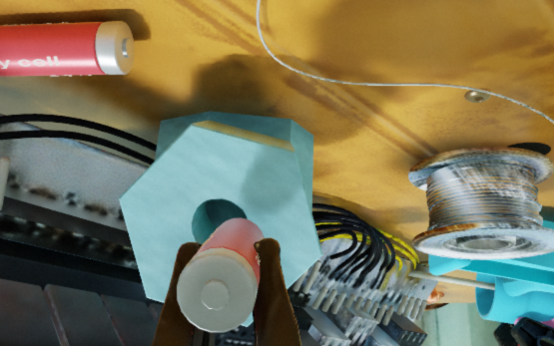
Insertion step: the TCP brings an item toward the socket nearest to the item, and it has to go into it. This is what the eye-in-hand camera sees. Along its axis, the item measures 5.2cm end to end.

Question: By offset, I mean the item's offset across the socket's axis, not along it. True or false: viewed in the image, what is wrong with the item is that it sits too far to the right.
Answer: True
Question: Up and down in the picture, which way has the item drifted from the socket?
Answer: Down
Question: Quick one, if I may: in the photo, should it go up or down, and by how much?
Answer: Up, 3.4 mm
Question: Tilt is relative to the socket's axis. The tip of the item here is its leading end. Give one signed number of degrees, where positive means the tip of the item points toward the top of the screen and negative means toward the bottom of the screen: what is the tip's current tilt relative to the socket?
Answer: -5
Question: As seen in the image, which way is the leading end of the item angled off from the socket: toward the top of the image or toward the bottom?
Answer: bottom
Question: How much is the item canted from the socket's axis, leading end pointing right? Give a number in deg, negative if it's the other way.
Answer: +1
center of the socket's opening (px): [219, 226]
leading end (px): [239, 243]
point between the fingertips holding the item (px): [231, 248]
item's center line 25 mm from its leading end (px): [229, 263]
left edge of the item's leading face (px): [213, 242]
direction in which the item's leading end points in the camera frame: [0.10, 0.02, 0.99]
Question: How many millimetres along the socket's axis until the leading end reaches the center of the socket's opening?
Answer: Unclear when looking along the axis: roughly 2 to 18 mm. A side view would help.
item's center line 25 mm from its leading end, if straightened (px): [232, 272]
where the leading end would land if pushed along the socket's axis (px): [240, 238]
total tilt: 5°
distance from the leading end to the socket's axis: 6.9 mm
